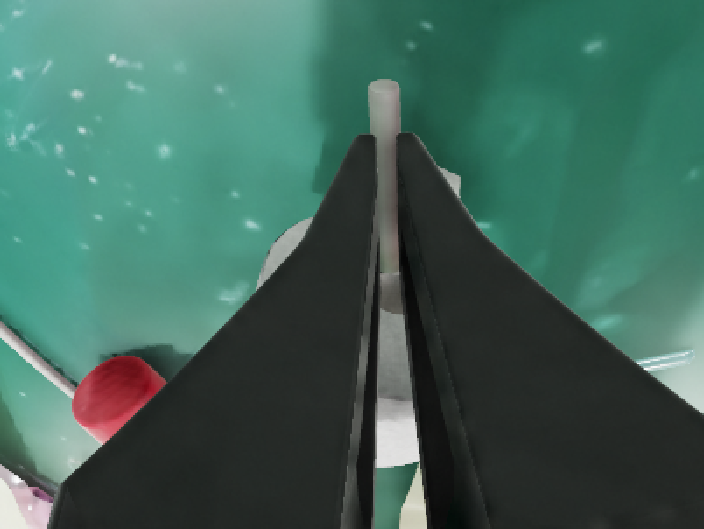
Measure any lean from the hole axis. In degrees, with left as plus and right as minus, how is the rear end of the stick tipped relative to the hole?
+16°
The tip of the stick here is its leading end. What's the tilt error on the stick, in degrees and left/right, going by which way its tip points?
16° right
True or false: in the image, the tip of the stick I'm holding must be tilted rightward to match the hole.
False
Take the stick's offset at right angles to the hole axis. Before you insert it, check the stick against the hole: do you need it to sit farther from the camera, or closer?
Farther
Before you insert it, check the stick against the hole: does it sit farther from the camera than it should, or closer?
Closer
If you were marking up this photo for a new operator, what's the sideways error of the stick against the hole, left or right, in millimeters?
Left, 2.9 mm
